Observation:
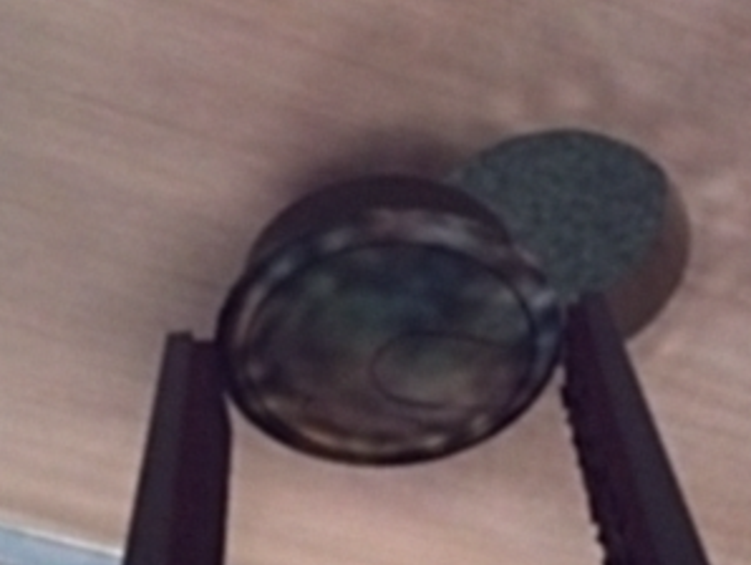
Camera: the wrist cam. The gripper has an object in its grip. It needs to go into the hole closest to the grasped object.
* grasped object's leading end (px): (382, 287)
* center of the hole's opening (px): (550, 256)
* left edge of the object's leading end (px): (244, 311)
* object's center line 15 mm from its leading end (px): (388, 359)
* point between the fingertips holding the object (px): (391, 368)
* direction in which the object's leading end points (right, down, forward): [-0.06, -0.56, 0.82]
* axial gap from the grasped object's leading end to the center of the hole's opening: 9.4 mm
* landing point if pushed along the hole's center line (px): (380, 253)
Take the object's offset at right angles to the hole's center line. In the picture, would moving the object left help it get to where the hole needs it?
No
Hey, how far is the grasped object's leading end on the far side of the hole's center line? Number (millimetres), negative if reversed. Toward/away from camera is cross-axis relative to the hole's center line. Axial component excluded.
-5.9
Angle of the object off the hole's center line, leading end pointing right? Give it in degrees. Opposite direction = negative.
0.0
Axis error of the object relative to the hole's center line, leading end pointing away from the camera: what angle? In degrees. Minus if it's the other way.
-6.5
